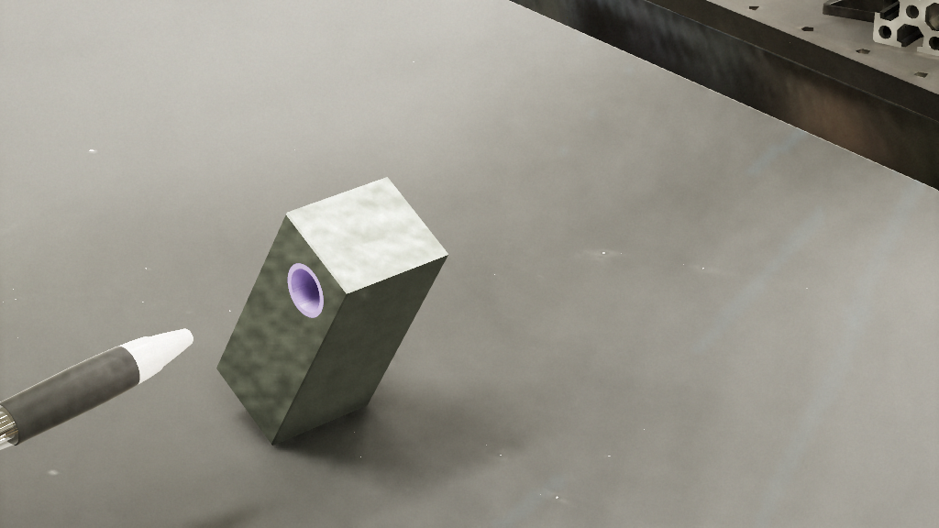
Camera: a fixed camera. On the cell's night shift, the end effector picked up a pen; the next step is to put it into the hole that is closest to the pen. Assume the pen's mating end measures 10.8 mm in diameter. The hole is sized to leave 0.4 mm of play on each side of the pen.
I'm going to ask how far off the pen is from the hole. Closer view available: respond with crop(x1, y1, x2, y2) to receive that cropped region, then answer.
crop(50, 130, 400, 480)
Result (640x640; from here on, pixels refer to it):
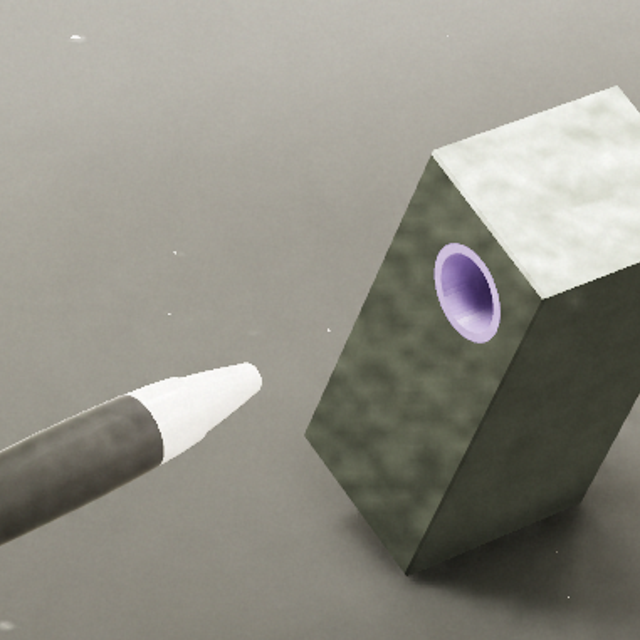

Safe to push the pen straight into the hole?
Not yet. Tilt the pen's rear end 5° up in the image, pivoting on its leading end. Move the pen 5 mm closer to the camera. Then push it straight in.

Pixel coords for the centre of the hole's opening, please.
(467, 293)

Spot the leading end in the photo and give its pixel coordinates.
(253, 376)

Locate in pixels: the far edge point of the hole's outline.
(445, 301)

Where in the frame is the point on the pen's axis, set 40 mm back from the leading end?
(5, 496)

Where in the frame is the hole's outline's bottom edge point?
(482, 332)

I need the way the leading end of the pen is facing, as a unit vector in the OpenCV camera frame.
[0.73, -0.37, 0.58]

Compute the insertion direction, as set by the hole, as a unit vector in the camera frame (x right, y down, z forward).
[0.74, -0.29, 0.61]

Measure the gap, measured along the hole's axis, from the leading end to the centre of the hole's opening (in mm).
33 mm

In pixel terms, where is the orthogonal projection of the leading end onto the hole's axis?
(270, 367)

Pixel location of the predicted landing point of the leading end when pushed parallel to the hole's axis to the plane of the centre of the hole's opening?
(449, 301)
